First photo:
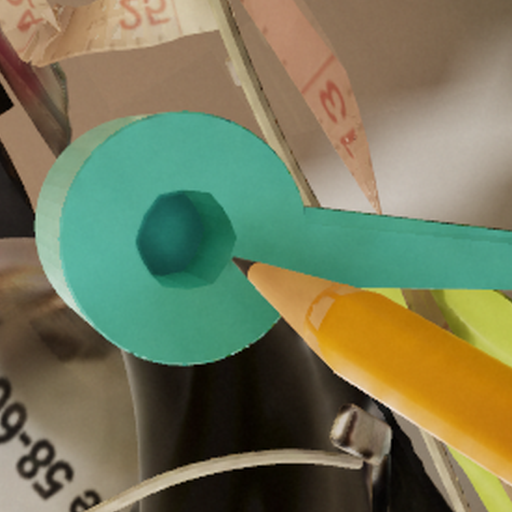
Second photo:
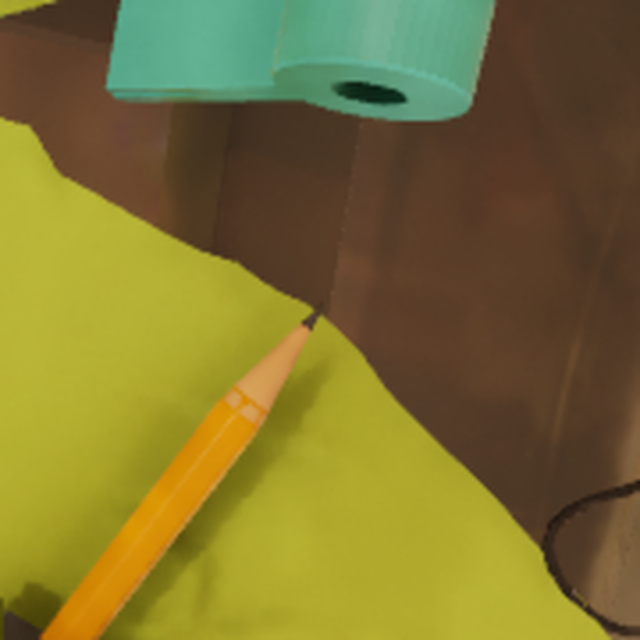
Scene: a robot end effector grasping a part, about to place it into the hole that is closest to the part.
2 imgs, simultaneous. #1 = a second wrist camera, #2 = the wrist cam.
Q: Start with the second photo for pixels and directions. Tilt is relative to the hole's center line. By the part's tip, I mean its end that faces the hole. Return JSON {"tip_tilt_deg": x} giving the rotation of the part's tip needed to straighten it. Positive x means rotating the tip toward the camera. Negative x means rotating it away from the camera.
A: {"tip_tilt_deg": -1.9}
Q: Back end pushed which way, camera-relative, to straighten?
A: Toward the camera.
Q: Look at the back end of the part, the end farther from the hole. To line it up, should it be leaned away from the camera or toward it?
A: Toward it
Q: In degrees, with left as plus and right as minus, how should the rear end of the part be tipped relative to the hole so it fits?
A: -26.2°
